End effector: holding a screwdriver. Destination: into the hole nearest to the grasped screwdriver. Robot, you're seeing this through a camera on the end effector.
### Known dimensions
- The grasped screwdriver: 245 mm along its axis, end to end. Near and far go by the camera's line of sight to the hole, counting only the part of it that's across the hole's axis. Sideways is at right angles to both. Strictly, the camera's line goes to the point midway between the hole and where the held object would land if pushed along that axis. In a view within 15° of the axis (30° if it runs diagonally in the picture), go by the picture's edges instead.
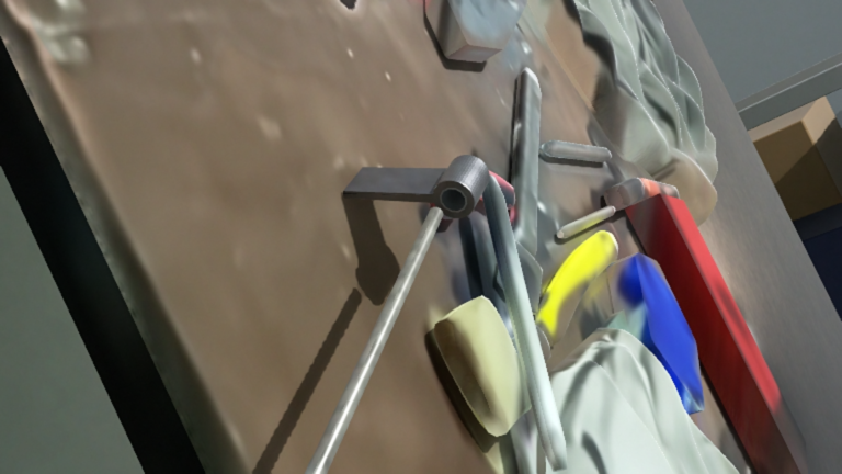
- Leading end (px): (436, 213)
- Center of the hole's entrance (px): (453, 199)
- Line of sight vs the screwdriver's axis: 37°
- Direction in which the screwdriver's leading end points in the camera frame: [0.27, -0.57, 0.78]
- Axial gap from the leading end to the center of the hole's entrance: 8 mm
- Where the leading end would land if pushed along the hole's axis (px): (443, 201)
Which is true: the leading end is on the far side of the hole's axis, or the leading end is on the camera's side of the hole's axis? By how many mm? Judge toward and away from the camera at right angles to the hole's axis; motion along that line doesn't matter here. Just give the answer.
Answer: Far side, 3 mm
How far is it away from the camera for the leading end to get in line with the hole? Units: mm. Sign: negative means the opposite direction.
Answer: -3
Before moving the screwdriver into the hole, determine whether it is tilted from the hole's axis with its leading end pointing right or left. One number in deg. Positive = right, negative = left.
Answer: -4
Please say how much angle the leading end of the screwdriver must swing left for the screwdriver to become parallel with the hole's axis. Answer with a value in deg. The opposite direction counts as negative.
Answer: -4
